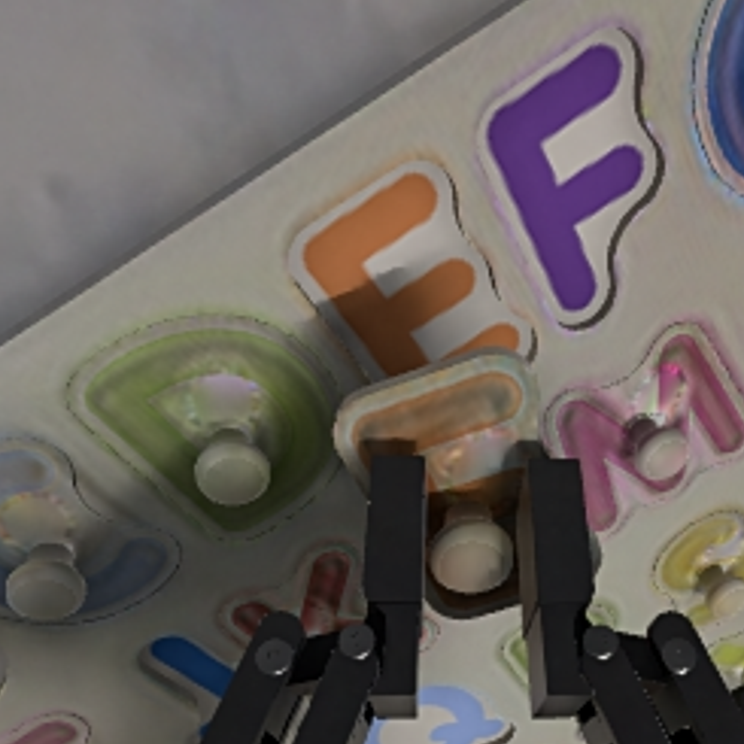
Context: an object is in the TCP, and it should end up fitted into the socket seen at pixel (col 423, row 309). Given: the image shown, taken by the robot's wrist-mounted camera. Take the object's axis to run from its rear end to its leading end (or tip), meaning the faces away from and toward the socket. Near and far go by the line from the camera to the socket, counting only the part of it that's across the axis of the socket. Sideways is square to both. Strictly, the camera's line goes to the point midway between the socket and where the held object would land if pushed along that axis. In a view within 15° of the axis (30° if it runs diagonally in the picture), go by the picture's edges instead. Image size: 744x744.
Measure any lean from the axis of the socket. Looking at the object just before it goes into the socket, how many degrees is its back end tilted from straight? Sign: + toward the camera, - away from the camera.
+9°

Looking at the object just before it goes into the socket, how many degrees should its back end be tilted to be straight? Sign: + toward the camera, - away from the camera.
-9°

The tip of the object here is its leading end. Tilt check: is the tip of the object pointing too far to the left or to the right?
right

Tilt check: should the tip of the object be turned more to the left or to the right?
left

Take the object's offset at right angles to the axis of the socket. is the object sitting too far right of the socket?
no

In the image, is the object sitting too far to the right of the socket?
No

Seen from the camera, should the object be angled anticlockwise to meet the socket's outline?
Yes

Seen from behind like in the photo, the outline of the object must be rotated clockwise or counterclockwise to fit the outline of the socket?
counterclockwise

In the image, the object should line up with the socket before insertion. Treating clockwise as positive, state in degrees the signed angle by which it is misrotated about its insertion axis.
+8°

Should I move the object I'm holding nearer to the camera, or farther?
I should move it nearer.

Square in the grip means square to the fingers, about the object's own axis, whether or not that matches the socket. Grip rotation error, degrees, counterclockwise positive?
+23°

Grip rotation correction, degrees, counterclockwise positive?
-23°

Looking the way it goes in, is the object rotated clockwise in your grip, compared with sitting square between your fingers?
No
